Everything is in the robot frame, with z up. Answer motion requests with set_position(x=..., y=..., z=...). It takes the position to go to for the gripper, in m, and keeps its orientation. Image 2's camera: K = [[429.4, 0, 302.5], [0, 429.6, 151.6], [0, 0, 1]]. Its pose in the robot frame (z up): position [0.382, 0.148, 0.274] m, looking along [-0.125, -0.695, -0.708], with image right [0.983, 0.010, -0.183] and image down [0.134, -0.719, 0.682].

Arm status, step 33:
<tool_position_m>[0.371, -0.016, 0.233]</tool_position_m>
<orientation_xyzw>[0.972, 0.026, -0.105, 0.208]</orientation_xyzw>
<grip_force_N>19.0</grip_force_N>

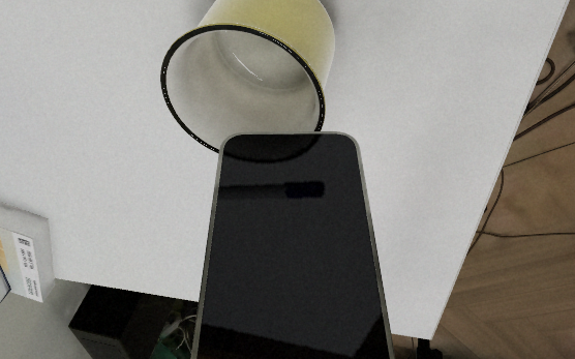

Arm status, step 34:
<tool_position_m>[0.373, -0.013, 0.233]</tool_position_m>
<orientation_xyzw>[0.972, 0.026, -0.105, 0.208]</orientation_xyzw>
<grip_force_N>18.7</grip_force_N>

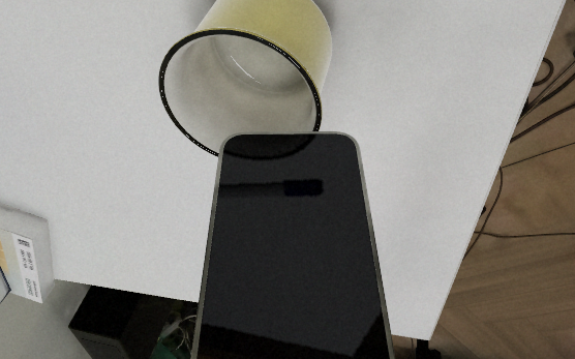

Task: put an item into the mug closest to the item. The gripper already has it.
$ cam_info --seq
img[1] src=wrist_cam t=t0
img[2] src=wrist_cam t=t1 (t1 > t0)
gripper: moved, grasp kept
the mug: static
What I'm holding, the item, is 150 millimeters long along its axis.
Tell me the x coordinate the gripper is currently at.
0.373 m
